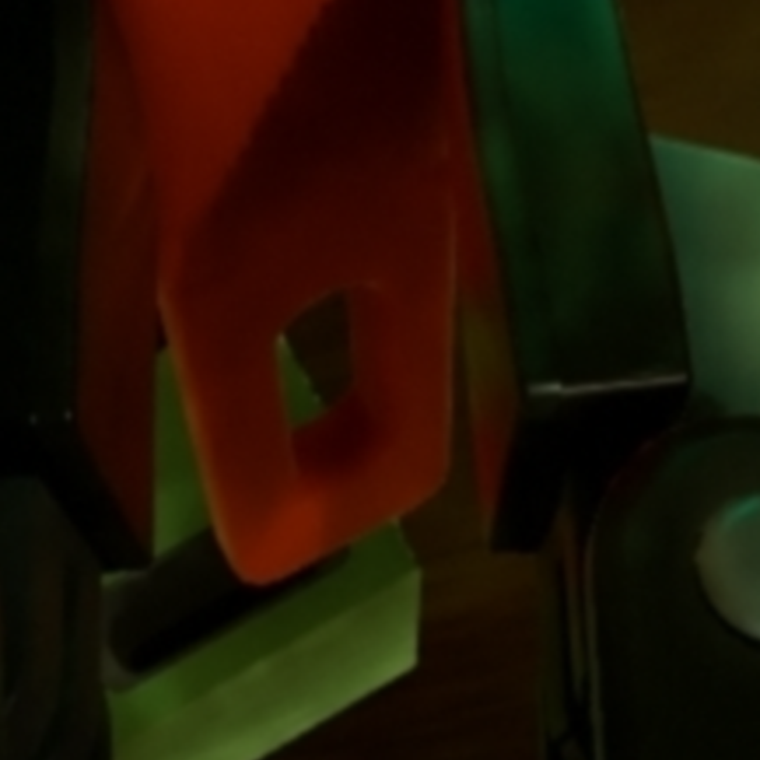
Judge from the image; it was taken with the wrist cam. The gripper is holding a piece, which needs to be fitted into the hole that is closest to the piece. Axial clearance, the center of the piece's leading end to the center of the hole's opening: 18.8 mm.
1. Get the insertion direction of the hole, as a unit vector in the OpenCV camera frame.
[0.10, 0.52, 0.85]
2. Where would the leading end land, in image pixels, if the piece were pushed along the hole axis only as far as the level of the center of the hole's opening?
[341, 571]
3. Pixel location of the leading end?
[335, 517]
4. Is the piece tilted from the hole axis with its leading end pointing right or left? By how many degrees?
1° right
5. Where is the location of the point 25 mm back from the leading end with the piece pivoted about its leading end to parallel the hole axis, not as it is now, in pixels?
[325, 422]
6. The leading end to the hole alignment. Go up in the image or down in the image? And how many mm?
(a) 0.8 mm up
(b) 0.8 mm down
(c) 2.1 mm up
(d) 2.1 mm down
b
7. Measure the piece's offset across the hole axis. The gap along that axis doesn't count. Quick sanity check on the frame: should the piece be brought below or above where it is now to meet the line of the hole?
Below
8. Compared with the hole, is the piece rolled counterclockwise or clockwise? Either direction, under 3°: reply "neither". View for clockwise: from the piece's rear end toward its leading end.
neither
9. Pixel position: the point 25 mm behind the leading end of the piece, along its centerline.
[318, 378]
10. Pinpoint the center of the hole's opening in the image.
[211, 582]
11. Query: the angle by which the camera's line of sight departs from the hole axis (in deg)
14
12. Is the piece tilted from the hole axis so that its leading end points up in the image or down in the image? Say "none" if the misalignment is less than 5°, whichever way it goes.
Down
